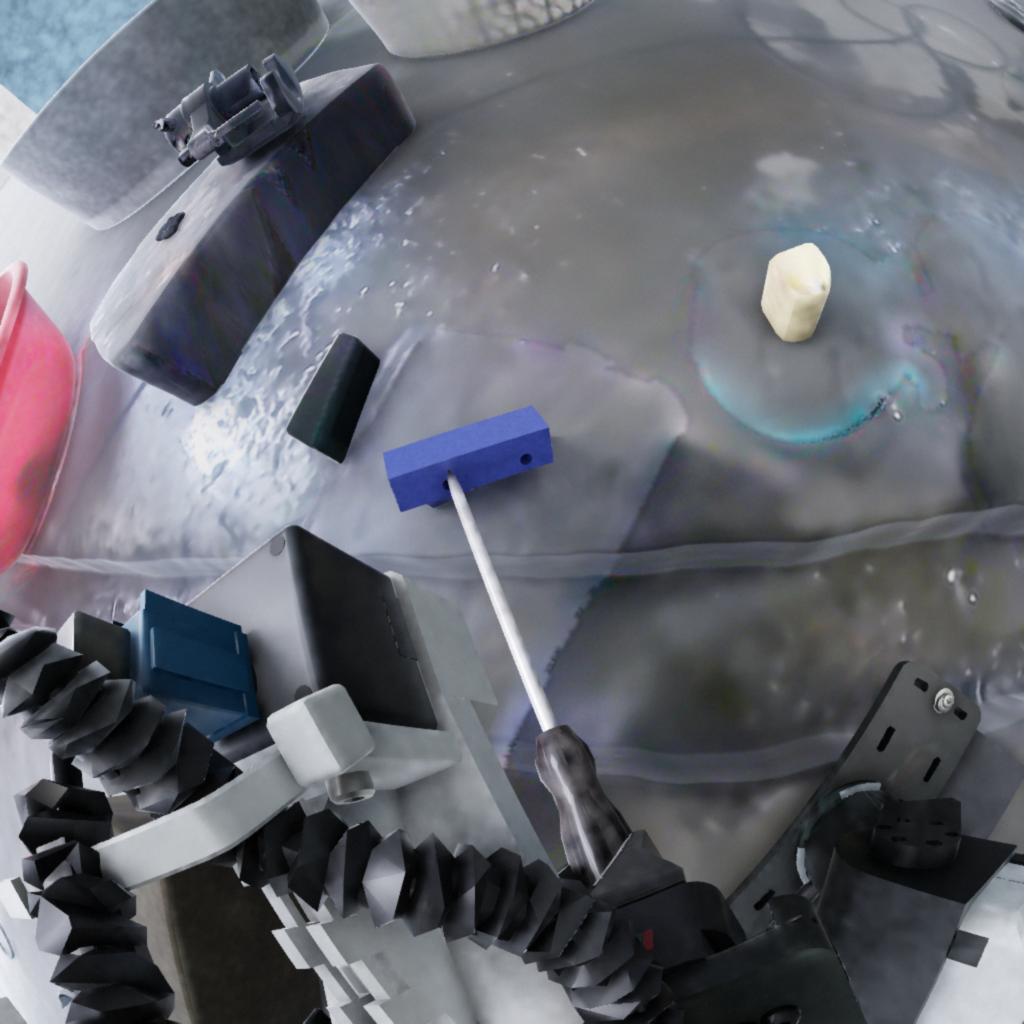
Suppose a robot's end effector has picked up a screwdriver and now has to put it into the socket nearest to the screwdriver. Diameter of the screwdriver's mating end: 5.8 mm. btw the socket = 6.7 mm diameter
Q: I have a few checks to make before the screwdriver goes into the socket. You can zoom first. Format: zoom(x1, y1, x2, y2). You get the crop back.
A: zoom(400, 450, 500, 550)
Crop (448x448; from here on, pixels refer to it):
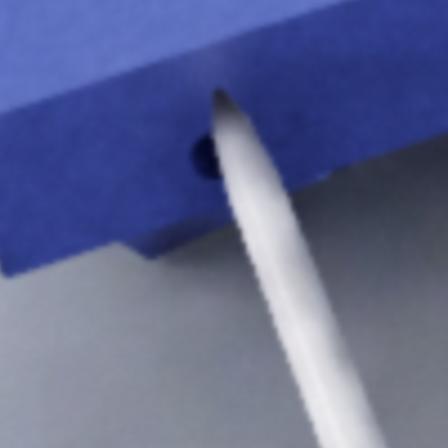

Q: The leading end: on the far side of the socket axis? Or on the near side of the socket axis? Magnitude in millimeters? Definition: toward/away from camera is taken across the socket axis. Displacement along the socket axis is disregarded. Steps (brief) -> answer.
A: Leading end at (218, 92), socket at (218, 154)
Gap along the axis ≈ 0.8 mm
Pushed straight in, it lands at (216, 88)
Its miss has a component of 62.3 px to the near side
Scale that way ≈ 7.24 px/mm
Offset = 62.3 / 7.24 = 8.6 mm
Answer: near side, 8.6 mm

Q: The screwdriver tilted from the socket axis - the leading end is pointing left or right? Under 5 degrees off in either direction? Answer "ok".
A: ok

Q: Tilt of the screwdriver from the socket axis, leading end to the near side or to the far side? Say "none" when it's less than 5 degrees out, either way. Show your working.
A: If it were straight, the screwdriver would be seen about 34° from end-on
It's seen about 43° from end-on
Its tail end leans 43 - 34 = 9° to the far side, so its leading end points to the near side
Answer: near side

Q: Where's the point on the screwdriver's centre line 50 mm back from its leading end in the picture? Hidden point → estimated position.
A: (344, 417)

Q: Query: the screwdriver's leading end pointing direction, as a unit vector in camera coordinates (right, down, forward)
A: [-0.33, -0.69, 0.65]

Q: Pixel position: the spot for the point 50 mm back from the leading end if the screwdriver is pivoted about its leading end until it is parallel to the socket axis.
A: (325, 366)

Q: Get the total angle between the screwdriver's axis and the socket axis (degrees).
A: 9 degrees
